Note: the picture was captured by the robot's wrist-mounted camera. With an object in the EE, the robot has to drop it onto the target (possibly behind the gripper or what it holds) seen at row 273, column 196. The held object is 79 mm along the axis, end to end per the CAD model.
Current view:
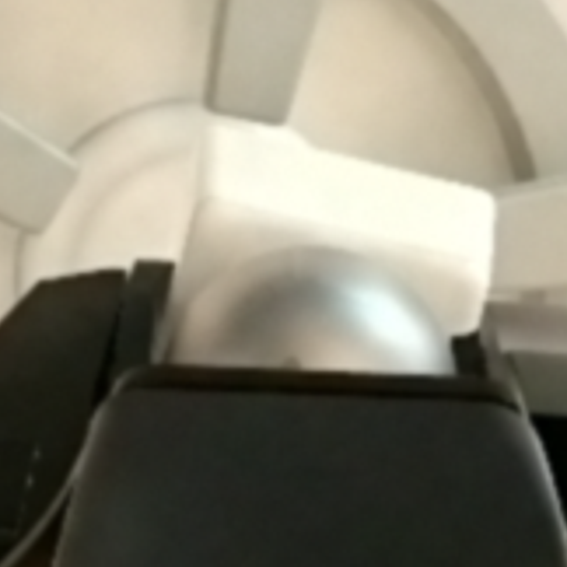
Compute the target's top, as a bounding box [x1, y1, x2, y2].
[70, 149, 319, 397]
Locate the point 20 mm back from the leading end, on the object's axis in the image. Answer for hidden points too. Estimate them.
(312,326)
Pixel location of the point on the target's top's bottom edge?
(196,398)
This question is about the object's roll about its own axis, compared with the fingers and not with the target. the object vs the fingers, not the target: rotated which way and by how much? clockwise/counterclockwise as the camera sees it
clockwise, 11°
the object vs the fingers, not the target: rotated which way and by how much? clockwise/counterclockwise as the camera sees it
clockwise, 11°
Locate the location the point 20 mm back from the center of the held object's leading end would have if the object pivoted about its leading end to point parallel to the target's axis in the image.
(351,329)
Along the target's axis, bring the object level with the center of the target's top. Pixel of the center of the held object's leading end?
(241,262)
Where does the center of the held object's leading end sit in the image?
(313,306)
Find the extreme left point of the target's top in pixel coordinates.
(69,278)
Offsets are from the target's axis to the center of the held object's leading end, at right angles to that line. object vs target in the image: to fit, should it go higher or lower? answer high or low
low
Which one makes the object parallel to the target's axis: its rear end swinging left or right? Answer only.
right
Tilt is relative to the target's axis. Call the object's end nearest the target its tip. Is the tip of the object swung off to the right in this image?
Yes.
